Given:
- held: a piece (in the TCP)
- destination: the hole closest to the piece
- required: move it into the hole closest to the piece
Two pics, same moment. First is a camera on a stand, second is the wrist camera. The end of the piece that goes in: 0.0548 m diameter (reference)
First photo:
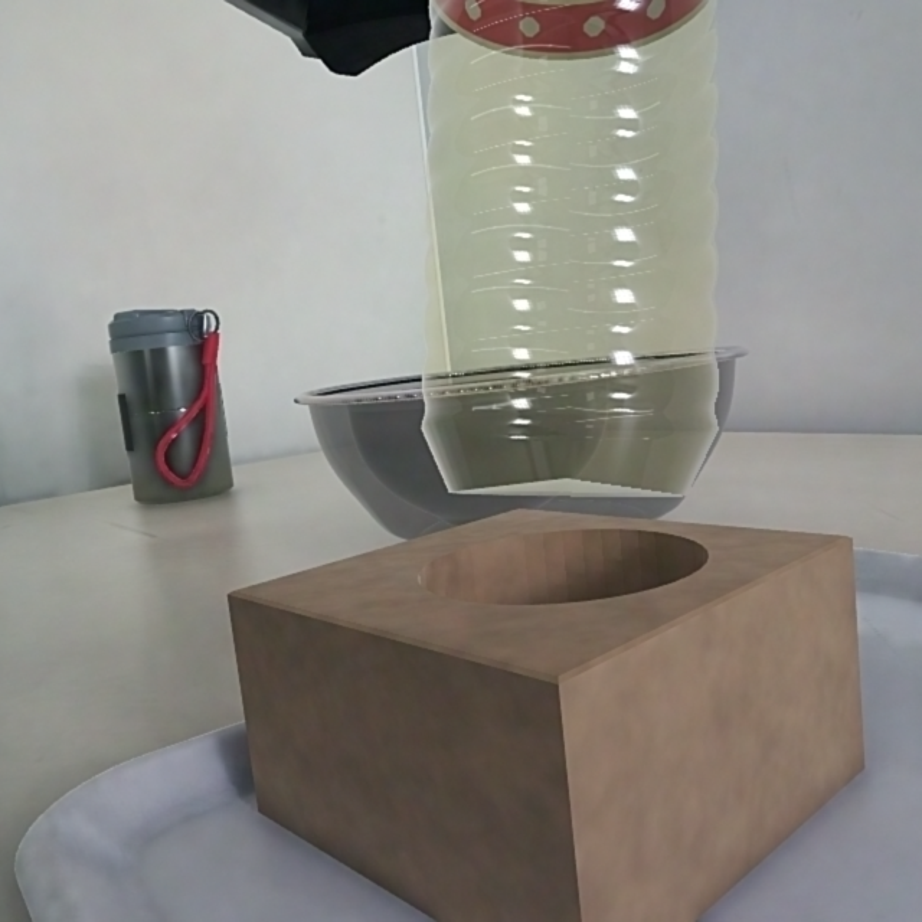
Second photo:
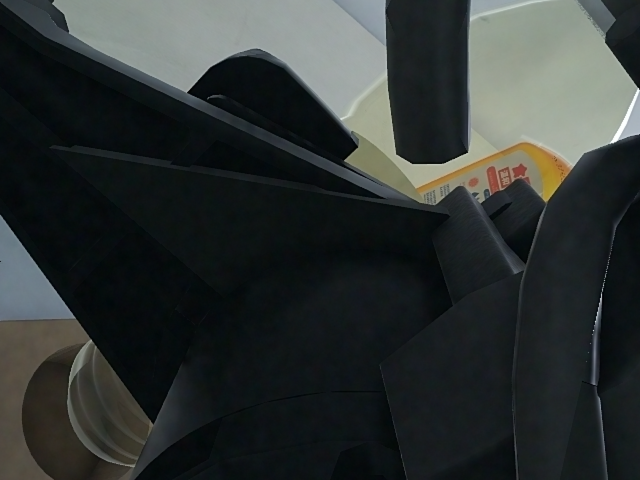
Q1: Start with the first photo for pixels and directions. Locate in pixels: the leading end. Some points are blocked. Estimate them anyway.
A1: (566, 494)
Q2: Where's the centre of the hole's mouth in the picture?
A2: (560, 561)
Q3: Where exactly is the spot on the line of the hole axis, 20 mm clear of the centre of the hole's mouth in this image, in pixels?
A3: (550, 459)
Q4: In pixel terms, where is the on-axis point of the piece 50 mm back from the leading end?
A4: (569, 232)
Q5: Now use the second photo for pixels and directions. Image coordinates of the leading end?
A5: (122, 407)
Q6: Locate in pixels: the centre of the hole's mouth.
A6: (91, 412)
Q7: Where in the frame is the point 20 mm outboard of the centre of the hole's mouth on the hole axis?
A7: (123, 402)
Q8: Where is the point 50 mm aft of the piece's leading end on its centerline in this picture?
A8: (199, 348)
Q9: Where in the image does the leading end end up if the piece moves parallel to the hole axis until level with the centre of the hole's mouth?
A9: (101, 414)
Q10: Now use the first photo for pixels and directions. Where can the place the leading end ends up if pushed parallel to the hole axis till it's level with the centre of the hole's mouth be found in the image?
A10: (573, 565)
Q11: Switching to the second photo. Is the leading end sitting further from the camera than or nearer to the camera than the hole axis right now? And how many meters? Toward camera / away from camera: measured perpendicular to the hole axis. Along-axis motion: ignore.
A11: Further, 0.0040 m
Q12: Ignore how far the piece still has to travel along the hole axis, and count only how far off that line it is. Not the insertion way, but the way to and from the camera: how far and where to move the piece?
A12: 4.0 mm closer to the camera
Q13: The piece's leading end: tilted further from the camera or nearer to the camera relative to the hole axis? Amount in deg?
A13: Further, 1 deg
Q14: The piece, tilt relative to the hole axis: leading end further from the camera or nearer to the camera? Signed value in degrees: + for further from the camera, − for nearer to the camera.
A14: 1
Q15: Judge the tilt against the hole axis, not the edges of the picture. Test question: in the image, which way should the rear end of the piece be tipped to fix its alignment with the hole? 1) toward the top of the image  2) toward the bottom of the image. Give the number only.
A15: 2
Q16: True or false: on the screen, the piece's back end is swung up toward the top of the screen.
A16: True
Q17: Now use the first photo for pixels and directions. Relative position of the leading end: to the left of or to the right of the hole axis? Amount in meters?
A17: Right, 0.0023 m
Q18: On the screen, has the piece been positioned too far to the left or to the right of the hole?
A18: It has been positioned too far to the right.
